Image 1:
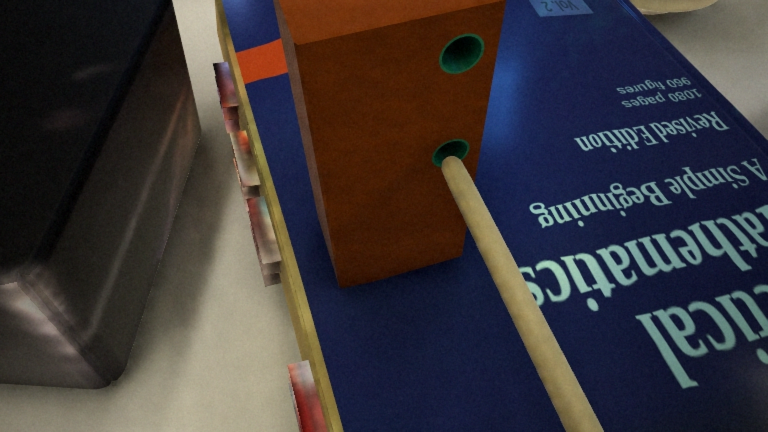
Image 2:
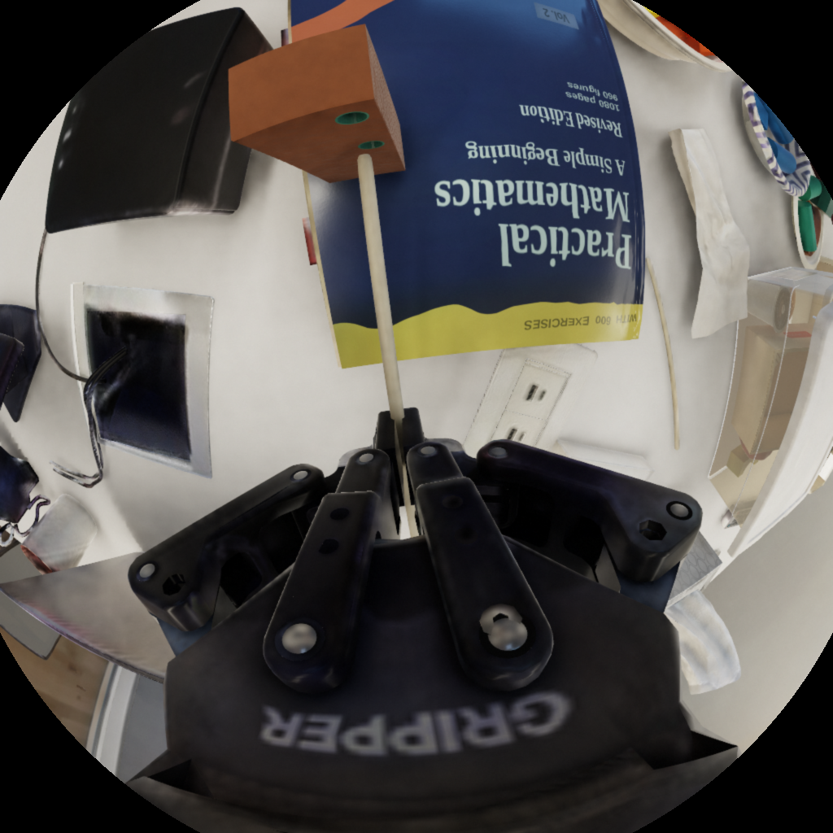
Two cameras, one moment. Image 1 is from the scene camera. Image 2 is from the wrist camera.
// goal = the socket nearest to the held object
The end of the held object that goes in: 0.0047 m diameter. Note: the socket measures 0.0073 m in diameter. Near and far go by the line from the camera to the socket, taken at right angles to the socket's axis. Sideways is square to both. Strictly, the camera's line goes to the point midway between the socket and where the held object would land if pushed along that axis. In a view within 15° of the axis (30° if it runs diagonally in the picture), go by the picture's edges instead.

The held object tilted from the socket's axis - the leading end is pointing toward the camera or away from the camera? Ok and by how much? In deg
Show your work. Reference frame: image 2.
If it were straight, the held object would be seen about 73° from end-on
It's seen about 72° from end-on
Its back end leans 73 - 72 = 1° toward the camera, so its leading end points away from the camera
Answer: Away, 1°
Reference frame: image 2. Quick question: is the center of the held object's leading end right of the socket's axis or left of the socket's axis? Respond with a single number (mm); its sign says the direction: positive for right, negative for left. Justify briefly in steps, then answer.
Leading end at (364, 155), socket at (371, 145)
Gap along the axis ≈ 4.2 mm
Pushed straight in, it lands at (362, 143)
Its miss has a component of 8.4 px left
Scale that way ≈ 3.25 px/mm
Offset = 8.4 / 3.25 = 2.6 mm
Answer: -2.6
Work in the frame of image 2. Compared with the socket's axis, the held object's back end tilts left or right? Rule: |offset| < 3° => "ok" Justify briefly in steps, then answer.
Leading end at (364, 155)
50 mm back along its center line: (382, 304)
If it were straight, that would be at (383, 304)
The difference has a component of 1.7 px left
At about 3.1 px/mm, that's 1.7 / 3.1 = 0.5 mm
Its back end leans asin(0.5 / 50) = 1° that way, so its leading end points right
Answer: ok
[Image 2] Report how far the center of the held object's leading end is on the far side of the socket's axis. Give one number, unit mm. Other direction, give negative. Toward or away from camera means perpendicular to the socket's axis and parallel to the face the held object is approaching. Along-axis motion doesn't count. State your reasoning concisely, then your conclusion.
Image 2: leading end at (364, 155), socket at (371, 145)
Image 1: leading end at (449, 161), socket at (450, 153)
Let g be the gap along the axis, d the offset away from image 2's camera, and s the offset to the right in image 2
s ≈ -2.6 mm
In image 2 it looks 3.2 mm out along the axis: 0.95 g + 0.32 d = 3.2
In image 1 it looks -1.0 mm across the axis (right is positive): -0.5 d + 0.86 s = -1.0
Solving: g = 4.2 mm, d = -2.5 mm
Answer: -2.5
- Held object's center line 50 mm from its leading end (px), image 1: (567, 398)
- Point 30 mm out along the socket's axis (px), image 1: (511, 272)
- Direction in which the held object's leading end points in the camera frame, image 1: [-0.29, -0.77, 0.57]
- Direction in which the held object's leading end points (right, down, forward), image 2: [-0.10, -0.87, -0.49]
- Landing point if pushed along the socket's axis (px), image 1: (441, 146)
